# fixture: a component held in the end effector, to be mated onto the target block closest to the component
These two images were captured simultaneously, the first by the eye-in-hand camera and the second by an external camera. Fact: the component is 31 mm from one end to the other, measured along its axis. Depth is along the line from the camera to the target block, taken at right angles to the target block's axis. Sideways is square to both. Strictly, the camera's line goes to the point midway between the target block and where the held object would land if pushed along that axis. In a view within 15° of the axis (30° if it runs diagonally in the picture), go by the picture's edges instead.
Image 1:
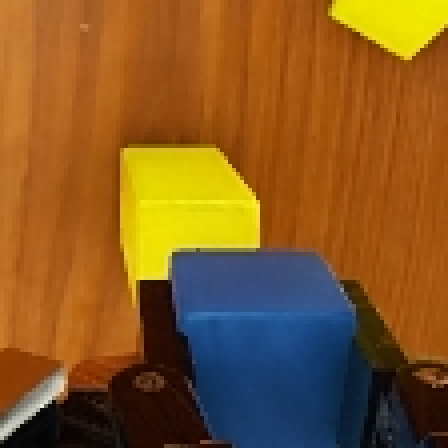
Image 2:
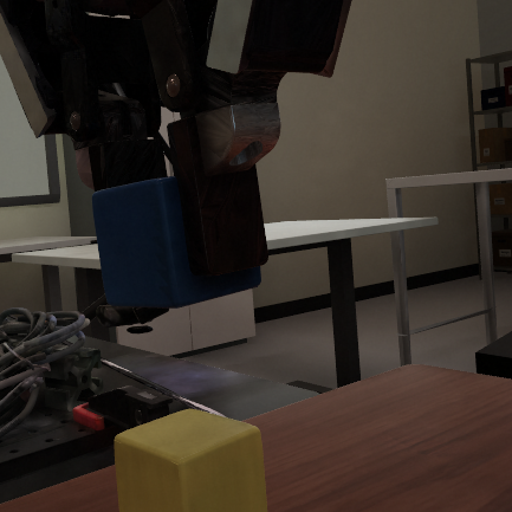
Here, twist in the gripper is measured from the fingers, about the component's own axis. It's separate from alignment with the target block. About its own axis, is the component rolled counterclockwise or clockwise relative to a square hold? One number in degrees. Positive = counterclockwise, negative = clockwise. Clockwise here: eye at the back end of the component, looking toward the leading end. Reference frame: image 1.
-1

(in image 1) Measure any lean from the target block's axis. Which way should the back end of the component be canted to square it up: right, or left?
It should be canted right.

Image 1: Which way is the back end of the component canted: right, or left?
It's canted left.
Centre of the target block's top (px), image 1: [198, 261]
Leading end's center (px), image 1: [239, 318]
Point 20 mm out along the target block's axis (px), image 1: [212, 292]
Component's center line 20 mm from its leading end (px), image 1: [253, 366]
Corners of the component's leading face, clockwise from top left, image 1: [167, 244], [321, 248], [304, 385], [159, 384]
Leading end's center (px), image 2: [184, 296]
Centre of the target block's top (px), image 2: [186, 429]
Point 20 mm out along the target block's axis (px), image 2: [179, 355]
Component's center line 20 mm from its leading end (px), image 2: [172, 221]
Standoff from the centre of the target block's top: 35.8 mm
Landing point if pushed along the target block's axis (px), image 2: [195, 431]
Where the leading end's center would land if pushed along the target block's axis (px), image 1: [210, 258]

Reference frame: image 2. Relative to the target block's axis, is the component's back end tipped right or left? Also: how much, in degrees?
4 degrees left

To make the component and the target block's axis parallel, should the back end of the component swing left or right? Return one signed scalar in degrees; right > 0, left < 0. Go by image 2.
4
